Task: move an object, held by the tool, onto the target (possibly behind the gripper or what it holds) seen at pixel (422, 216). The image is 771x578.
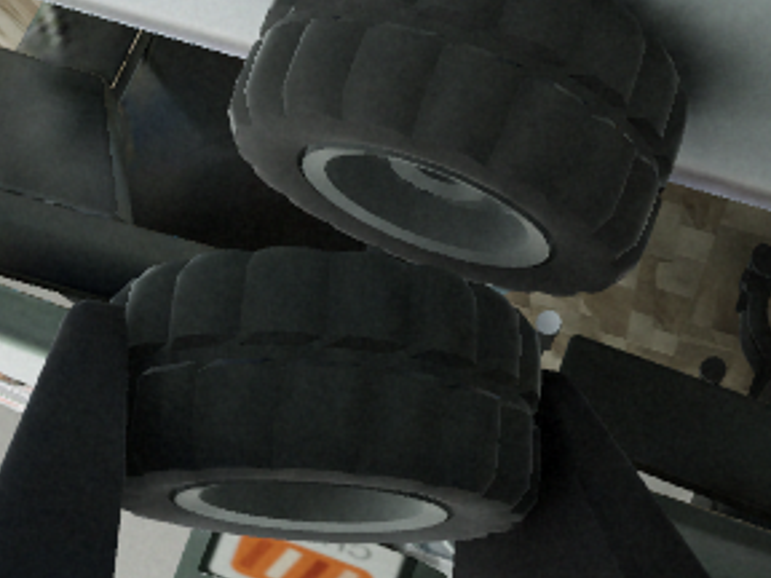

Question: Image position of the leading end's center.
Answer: (325, 317)
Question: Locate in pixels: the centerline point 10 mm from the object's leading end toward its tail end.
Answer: (315, 457)
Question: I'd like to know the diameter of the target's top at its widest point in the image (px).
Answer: 421 px
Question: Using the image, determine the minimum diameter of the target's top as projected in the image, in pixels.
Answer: 124 px
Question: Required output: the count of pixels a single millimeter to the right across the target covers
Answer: 14.4
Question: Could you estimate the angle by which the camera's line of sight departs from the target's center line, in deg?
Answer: 73.4°
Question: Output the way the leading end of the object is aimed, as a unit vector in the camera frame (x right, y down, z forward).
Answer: [0.05, -0.95, 0.31]
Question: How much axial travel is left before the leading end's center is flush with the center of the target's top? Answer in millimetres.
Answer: 8.5 mm
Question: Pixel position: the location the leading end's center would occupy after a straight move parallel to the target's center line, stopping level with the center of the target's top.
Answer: (367, 209)
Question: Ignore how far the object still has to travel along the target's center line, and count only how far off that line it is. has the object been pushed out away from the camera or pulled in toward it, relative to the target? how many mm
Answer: pushed out away from the camera, 3.4 mm
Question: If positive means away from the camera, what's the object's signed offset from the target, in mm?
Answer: +3.4 mm
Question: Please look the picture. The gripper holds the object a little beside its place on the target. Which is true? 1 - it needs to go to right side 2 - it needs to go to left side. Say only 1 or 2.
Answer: 1
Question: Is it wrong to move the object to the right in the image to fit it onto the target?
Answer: No
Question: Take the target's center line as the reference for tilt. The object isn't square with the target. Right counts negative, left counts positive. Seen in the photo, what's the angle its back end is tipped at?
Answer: -16.6°
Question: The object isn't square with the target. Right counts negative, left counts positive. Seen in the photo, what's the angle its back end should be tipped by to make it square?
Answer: 16.6°
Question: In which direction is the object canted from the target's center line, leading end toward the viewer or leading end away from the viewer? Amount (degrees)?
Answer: Away, 8.2°
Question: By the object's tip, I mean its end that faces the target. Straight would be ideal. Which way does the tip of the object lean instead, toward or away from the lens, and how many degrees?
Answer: Away from the lens, 8.2°
